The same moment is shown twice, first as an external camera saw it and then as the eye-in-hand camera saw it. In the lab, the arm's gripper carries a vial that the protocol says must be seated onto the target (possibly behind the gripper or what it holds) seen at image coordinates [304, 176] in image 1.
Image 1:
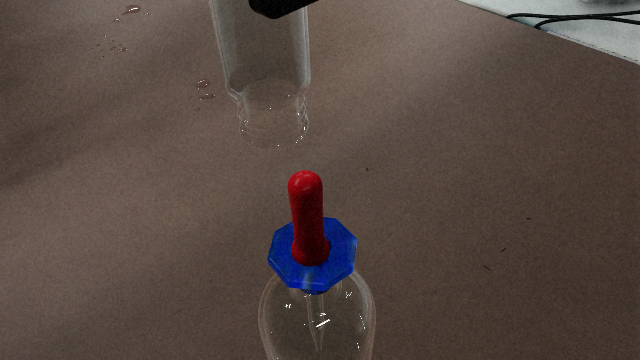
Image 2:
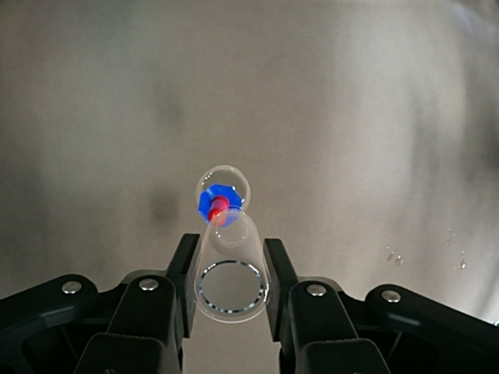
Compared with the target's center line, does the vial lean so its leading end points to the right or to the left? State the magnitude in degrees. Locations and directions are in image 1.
0°
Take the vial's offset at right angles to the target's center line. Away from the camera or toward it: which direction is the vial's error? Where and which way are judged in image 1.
Away from the camera.
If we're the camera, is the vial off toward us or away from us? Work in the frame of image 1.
away from us
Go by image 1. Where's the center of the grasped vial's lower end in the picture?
(274, 128)
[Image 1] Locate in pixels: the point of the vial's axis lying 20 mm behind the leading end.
(267, 77)
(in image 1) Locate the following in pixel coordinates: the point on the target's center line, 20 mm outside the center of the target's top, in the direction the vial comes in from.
(300, 131)
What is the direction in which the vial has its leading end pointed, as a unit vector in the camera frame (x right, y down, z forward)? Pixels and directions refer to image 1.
[0.04, 0.72, 0.70]
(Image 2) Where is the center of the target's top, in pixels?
(216, 219)
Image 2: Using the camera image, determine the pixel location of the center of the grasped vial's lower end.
(232, 223)
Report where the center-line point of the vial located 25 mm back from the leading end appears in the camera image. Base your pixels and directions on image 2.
(231, 239)
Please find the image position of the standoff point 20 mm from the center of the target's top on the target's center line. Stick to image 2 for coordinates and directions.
(213, 228)
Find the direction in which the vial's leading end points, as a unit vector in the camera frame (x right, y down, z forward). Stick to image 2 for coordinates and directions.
[-0.06, -0.16, 0.99]
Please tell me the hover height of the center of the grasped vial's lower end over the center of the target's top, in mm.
16.7
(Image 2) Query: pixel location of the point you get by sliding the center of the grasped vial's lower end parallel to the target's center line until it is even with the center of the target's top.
(232, 216)
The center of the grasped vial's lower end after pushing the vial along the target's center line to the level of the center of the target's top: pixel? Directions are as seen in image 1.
(279, 165)
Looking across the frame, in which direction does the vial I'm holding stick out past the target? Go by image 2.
To the right.
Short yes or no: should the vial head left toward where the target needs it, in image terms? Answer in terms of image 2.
Yes
